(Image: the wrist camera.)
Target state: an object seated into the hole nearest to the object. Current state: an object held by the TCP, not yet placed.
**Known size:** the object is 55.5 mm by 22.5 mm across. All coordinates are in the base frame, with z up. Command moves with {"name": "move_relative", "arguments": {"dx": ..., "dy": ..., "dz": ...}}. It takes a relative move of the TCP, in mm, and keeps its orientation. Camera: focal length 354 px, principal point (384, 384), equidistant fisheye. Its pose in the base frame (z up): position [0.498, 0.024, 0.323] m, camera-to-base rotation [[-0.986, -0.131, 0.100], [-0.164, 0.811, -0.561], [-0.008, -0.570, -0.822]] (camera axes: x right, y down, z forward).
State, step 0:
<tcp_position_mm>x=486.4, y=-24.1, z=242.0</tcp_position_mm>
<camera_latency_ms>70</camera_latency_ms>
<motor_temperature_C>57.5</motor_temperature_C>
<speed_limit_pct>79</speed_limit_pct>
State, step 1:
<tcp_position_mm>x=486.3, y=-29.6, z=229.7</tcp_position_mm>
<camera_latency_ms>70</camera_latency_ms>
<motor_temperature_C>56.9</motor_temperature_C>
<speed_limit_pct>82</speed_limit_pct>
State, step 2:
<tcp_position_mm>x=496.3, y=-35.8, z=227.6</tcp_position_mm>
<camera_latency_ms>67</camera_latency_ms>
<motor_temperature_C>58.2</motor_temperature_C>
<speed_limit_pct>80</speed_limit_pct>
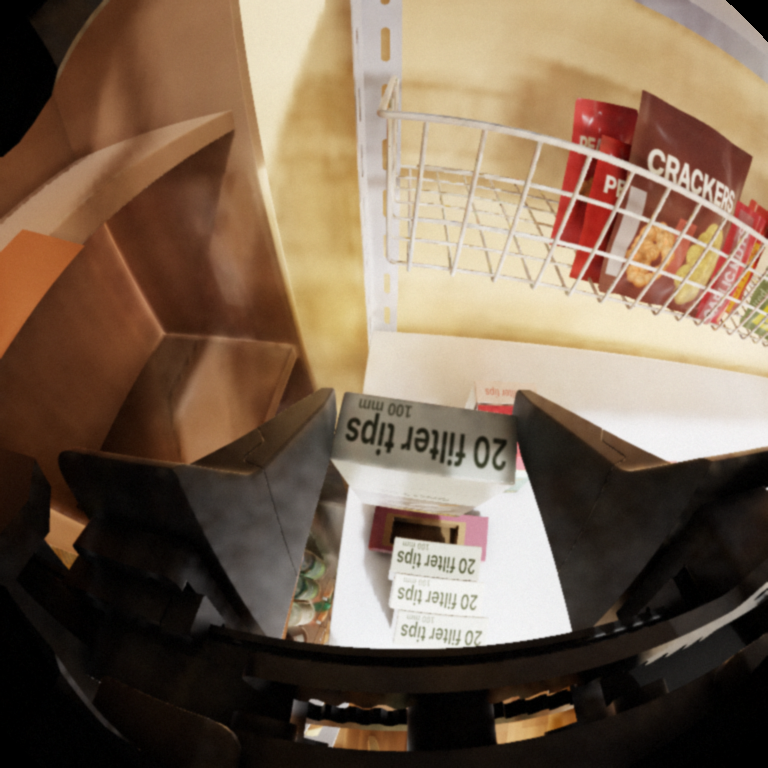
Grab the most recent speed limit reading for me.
80%

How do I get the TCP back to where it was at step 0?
{"name": "move_relative", "arguments": {"dx": -9.9, "dy": 11.7, "dz": 14.4}}

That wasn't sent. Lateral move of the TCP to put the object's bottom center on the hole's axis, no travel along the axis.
{"name": "move_relative", "arguments": {"dx": -18.0, "dy": 1.8, "dz": 0.0}}
